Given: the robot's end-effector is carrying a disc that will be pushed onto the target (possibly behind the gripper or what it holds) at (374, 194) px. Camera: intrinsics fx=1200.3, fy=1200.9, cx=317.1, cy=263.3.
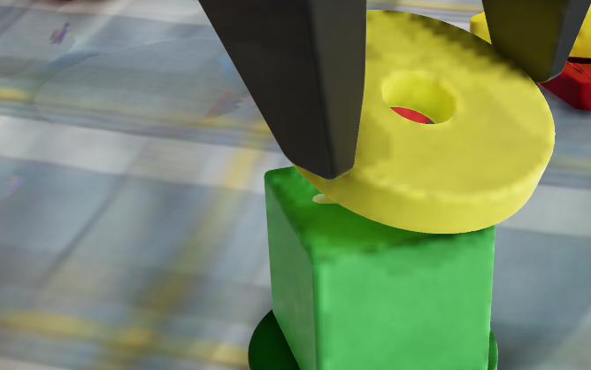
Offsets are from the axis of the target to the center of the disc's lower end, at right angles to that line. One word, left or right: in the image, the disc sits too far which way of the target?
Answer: right
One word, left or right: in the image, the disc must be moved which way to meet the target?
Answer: left
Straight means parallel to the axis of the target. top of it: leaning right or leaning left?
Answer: right
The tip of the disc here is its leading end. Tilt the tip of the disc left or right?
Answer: Right
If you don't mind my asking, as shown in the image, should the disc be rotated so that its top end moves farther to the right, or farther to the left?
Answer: Its top end should move 15.2° farther to the left.
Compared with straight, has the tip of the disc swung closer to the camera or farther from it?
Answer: farther
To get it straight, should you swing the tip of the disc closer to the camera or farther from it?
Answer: closer
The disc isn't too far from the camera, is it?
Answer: Yes, it is.
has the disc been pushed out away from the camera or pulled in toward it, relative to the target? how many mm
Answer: pushed out away from the camera, 2.2 mm
